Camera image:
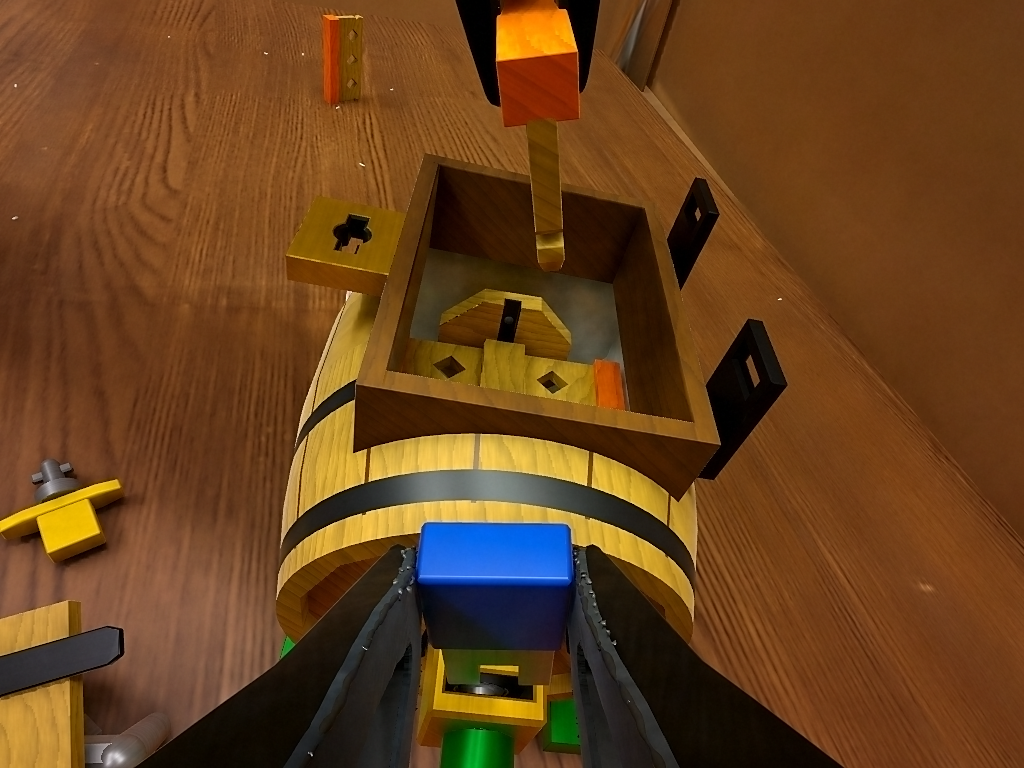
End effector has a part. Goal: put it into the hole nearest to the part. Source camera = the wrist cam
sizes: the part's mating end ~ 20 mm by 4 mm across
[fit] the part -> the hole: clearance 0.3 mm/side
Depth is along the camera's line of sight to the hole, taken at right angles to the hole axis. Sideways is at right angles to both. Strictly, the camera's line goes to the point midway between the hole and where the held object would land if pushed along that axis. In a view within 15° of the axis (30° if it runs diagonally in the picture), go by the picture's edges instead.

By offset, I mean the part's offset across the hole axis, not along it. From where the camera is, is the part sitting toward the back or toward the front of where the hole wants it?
front
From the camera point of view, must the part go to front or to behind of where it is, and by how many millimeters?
To behind, 7.0 mm
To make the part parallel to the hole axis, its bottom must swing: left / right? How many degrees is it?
left, 11°
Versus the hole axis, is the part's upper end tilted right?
no
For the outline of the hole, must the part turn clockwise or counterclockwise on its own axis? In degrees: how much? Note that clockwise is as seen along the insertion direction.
clockwise, 1°
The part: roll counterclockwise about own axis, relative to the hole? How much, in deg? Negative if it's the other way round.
1
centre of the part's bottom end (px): (499, 679)
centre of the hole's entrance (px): (490, 683)
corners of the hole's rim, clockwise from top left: (446, 666), (534, 675), (534, 700), (444, 691)
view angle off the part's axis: 19°
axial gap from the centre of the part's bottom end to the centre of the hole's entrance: 23.5 mm
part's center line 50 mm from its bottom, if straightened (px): (566, 562)
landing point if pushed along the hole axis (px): (479, 714)
